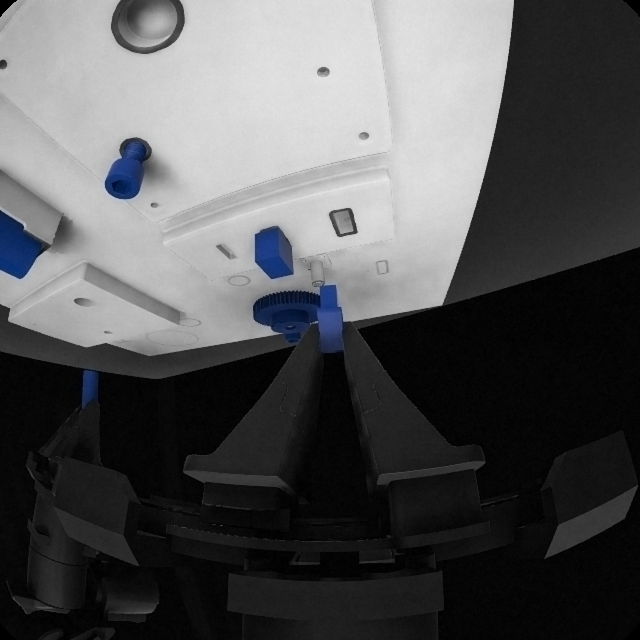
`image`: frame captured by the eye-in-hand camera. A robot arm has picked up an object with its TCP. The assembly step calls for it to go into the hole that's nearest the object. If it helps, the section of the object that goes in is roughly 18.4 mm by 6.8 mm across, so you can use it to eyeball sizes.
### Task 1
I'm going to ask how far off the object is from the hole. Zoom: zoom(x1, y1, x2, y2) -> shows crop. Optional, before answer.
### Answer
zoom(210, 170, 430, 390)
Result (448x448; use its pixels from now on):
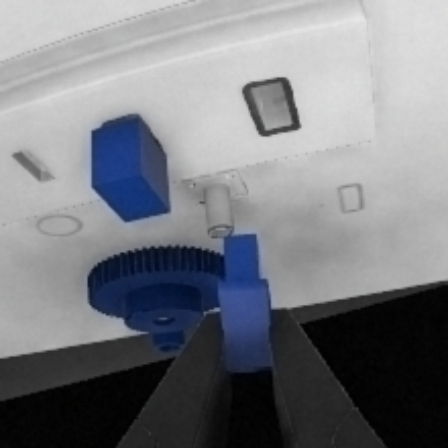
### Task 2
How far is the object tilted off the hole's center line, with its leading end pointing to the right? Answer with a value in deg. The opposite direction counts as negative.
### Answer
4
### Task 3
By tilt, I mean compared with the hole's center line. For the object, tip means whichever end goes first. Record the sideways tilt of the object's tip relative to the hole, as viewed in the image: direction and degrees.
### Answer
Right, 4°
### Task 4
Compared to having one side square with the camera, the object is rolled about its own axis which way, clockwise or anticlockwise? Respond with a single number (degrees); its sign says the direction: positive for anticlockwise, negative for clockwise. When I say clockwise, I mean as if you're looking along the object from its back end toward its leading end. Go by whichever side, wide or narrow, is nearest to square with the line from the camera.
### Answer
3
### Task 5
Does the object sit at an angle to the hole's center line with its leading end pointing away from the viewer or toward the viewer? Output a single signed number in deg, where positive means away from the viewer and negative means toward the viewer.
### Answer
-7
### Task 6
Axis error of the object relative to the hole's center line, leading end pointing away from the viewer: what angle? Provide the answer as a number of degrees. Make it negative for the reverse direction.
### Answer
-7
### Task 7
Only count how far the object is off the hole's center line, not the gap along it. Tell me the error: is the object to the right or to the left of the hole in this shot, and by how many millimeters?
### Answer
To the left, 11.5 millimeters
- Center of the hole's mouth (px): (273, 108)
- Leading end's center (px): (243, 247)
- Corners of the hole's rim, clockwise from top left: (249, 88), (281, 81), (294, 126), (265, 132)
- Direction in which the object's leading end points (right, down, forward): [-0.06, -0.98, 0.19]
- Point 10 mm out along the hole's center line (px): (279, 142)
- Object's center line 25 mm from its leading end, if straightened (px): (256, 359)
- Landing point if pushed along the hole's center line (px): (225, 113)
